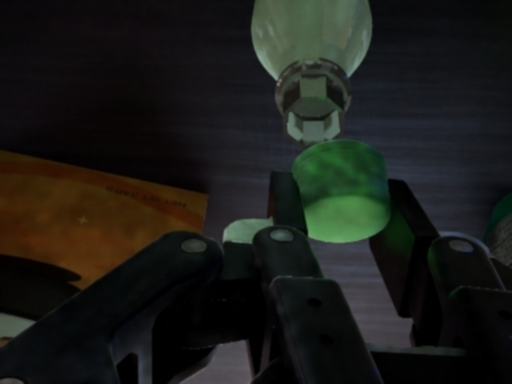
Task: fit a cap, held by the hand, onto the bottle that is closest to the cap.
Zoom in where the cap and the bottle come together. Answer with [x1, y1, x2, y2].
[240, 50, 440, 250]
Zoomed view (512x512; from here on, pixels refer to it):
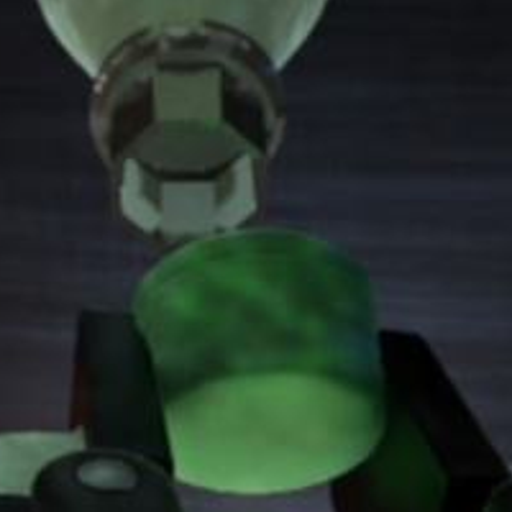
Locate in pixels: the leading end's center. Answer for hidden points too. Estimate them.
(251, 293)
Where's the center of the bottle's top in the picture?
(188, 188)
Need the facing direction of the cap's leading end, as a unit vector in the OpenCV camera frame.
[0.01, -0.83, 0.55]
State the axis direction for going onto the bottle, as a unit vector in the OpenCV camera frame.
[0.06, -0.63, 0.78]
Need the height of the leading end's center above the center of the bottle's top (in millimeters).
25.9
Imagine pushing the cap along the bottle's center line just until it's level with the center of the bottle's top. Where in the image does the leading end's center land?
(241, 167)
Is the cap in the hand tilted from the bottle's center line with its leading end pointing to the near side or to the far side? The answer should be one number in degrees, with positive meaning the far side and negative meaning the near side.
-18
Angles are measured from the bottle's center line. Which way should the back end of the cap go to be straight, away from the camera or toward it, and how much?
Toward the camera, 18 degrees.
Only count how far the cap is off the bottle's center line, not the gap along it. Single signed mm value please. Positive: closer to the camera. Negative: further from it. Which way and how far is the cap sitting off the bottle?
2.5
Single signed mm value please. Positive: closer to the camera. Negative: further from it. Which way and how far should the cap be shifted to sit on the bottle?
-2.5
